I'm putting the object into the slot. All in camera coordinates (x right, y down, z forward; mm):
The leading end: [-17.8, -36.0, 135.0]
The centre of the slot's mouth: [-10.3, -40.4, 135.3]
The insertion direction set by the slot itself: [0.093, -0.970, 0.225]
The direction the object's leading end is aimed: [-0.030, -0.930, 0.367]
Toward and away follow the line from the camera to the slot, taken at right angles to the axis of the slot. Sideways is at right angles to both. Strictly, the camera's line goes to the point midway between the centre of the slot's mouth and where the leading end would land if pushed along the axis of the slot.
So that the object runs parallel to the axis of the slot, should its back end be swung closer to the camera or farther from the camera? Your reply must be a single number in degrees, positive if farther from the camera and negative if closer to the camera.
9.6

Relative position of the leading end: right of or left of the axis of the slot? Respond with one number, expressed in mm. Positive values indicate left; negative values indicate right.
6.8

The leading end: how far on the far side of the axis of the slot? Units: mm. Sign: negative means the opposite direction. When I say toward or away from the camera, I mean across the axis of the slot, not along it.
1.8

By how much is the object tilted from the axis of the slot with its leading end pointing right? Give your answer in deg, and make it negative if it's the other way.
-5.5
